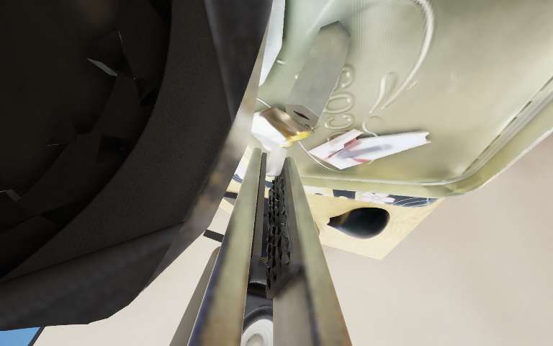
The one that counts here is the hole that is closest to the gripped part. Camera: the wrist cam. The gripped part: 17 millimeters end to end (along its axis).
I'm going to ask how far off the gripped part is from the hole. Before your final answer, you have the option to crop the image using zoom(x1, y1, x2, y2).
zoom(240, 80, 350, 190)
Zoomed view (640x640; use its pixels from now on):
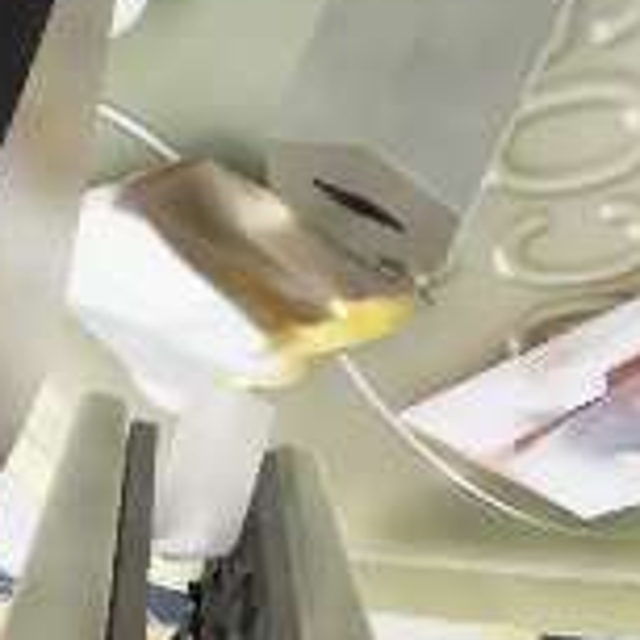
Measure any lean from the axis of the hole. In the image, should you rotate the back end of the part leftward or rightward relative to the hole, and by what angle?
Leftward, 6.8°
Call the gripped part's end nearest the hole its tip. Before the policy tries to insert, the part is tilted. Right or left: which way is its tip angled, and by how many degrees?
Left, 6.8 degrees
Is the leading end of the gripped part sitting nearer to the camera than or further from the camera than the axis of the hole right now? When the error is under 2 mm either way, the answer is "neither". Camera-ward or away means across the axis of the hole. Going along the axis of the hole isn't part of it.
further
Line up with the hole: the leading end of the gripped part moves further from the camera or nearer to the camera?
nearer
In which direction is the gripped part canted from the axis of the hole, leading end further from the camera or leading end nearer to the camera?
further
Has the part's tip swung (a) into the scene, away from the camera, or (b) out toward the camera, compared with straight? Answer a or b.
a
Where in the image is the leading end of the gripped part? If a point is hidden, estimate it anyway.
(236, 388)
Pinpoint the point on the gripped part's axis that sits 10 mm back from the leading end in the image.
(205, 486)
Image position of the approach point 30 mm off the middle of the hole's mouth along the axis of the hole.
(192, 550)
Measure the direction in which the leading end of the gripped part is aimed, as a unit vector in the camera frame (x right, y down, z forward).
[0.25, -0.82, 0.51]
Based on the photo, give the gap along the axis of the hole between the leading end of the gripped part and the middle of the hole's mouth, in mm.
16.5
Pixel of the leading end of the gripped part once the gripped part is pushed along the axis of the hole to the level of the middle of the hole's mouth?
(324, 207)
